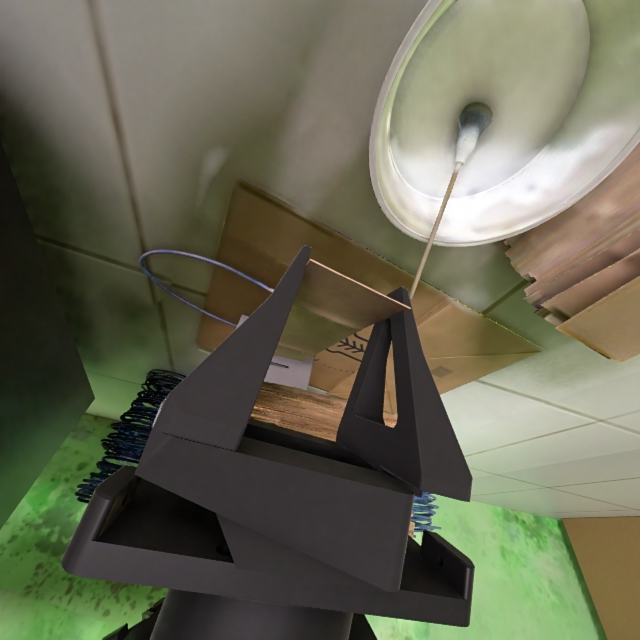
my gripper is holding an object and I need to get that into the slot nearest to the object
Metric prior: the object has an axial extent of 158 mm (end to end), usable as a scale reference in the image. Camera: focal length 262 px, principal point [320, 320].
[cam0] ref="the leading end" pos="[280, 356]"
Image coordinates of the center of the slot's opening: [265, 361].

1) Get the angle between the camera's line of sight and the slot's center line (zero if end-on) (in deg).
9°

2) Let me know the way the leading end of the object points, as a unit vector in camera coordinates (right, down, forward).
[-0.34, 0.30, 0.89]

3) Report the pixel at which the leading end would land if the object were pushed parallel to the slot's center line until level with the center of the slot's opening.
[278, 356]

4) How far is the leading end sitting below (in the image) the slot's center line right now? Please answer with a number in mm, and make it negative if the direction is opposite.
-4.9

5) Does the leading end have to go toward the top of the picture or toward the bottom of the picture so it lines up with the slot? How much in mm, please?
Down, 4.9 mm

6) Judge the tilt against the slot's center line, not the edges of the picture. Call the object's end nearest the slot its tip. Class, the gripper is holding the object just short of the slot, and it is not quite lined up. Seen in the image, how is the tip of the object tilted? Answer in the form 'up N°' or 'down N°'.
down 9°

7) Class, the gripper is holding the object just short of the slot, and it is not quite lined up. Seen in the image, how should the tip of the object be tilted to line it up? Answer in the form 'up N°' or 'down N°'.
up 9°
